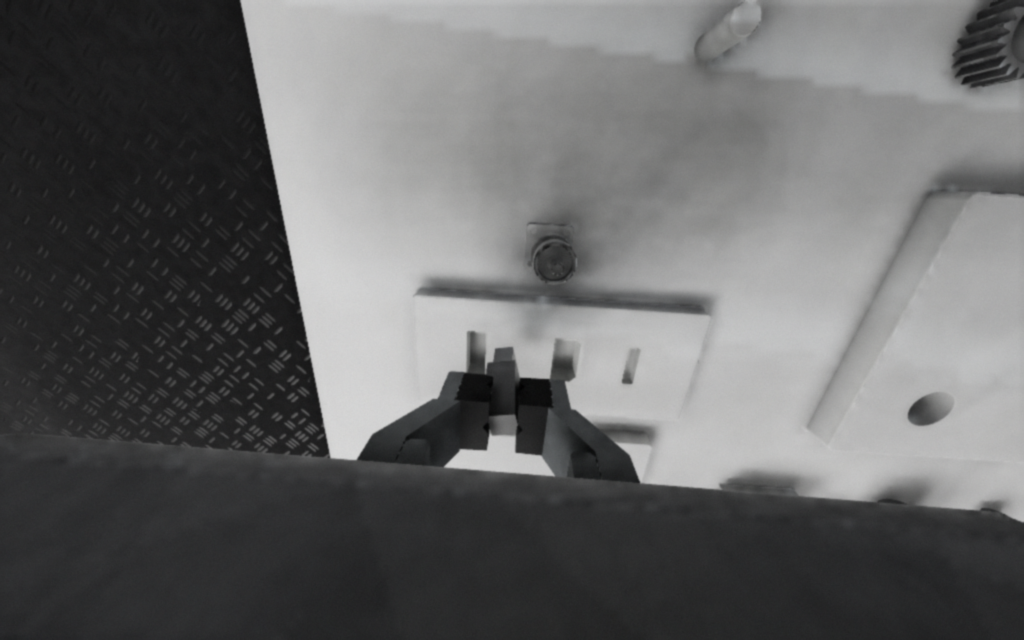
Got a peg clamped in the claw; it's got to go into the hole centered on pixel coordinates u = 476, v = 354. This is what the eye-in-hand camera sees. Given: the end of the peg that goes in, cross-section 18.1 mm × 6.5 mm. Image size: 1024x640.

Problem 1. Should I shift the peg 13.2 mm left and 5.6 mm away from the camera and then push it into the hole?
Not yet. Swing the peg's rear end 13° towards the camera, pivoting on its leading end. Roll it 13° clockwise, as seen from its rear end. Then make that move, and push it straight in.

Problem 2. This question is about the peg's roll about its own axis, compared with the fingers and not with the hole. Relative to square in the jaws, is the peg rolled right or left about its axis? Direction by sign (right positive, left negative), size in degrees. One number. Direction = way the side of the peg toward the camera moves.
-13

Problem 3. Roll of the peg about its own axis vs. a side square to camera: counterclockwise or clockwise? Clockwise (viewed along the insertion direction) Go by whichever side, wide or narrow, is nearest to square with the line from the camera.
Counterclockwise
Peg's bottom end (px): (508, 366)
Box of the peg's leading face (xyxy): [494, 346, 520, 383]
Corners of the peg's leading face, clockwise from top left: (494, 348), (513, 346), (520, 382), (504, 383)
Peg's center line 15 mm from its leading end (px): (505, 398)
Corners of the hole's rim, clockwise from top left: (466, 331), (486, 332), (484, 376), (466, 375)
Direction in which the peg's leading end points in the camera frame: [0.05, -0.59, 0.81]
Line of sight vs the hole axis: 29°
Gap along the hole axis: 14.9 mm
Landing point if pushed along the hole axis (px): (509, 347)
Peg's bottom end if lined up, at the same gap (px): (471, 373)
